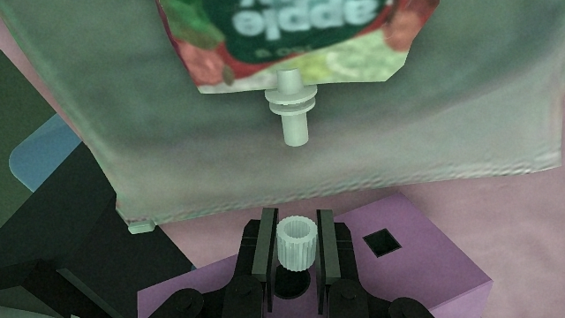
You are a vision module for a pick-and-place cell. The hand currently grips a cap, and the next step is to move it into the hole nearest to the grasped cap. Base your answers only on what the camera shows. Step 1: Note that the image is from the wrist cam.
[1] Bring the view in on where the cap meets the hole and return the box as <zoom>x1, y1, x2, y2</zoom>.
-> <zoom>250, 218, 350, 318</zoom>
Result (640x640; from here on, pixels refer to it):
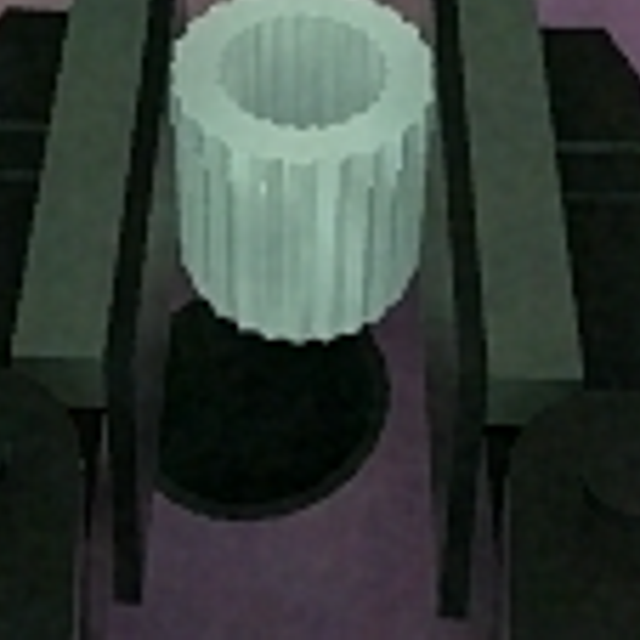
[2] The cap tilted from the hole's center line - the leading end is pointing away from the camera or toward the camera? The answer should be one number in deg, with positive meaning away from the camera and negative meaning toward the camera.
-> -5
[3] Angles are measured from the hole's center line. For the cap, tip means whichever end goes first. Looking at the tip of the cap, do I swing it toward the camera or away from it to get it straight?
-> Away
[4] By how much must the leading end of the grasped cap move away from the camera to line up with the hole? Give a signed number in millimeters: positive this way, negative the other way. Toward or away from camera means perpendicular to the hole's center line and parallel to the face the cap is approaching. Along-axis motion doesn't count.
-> 1.0
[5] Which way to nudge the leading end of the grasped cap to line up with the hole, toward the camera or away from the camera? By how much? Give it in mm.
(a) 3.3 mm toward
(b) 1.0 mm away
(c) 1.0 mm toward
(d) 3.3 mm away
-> b
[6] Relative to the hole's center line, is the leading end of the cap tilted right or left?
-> left
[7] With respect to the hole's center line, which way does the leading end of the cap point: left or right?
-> left
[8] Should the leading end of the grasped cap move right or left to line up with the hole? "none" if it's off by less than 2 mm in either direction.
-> left
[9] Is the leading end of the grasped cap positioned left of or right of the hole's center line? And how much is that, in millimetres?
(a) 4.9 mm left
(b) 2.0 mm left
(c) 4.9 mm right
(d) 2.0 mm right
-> c
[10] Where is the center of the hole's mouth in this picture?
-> [253, 395]
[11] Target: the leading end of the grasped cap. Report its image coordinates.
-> [299, 264]
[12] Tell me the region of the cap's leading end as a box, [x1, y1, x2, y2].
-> [184, 181, 415, 354]
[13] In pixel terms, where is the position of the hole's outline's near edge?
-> [273, 502]
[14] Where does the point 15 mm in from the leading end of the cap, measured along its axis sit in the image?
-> [302, 95]
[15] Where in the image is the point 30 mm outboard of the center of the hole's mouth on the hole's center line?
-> [194, 116]
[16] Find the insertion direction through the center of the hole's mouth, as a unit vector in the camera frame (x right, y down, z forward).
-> [0.14, 0.80, 0.58]
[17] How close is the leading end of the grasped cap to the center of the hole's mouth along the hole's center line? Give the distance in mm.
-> 14.7 mm
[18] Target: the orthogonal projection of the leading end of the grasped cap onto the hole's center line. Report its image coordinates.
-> [226, 267]
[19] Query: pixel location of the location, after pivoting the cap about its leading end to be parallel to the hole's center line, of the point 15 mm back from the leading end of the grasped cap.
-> [272, 115]
